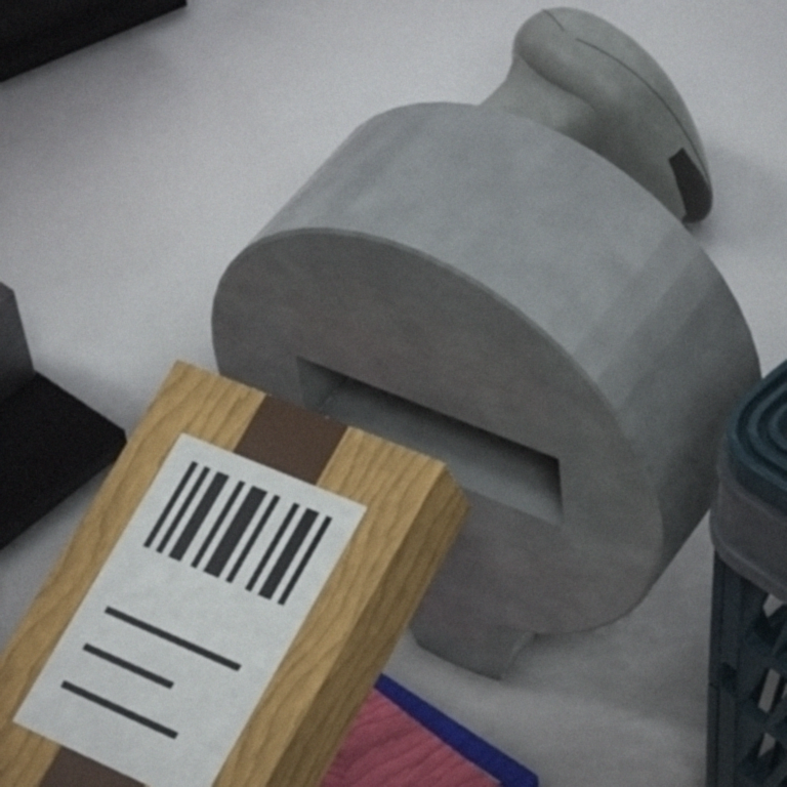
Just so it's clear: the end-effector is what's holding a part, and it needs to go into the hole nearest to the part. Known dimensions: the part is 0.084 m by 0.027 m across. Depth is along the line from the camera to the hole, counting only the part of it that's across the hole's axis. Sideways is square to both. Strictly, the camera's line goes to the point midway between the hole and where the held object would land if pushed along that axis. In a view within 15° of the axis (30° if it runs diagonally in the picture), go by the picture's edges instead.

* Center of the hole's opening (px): x=428, y=440
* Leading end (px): x=323, y=432
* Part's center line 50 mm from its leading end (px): x=230, y=594
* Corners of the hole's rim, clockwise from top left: x=295, y=355, x=558, y=458, x=564, y=528, x=307, y=424
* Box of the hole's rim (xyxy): [295, 355, 564, 528]
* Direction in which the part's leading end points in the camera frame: [0.47, -0.83, 0.29]
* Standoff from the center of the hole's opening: 32.7 mm
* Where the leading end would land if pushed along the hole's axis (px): x=390, y=353

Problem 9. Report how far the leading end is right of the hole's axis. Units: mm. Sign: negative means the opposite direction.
-23.1

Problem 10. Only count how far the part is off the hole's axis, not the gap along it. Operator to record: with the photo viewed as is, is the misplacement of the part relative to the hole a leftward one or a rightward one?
Leftward

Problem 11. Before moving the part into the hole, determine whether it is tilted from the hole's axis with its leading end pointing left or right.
Left

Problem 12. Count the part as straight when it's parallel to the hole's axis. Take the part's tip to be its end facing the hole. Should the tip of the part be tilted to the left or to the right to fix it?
The tip should be tilted to the right.

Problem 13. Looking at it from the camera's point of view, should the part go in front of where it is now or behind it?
behind

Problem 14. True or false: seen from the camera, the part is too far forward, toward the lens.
True

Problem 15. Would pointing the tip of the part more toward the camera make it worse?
Yes

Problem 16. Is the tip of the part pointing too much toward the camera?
Yes

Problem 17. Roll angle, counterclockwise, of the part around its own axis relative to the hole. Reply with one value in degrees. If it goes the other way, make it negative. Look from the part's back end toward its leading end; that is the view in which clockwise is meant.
1
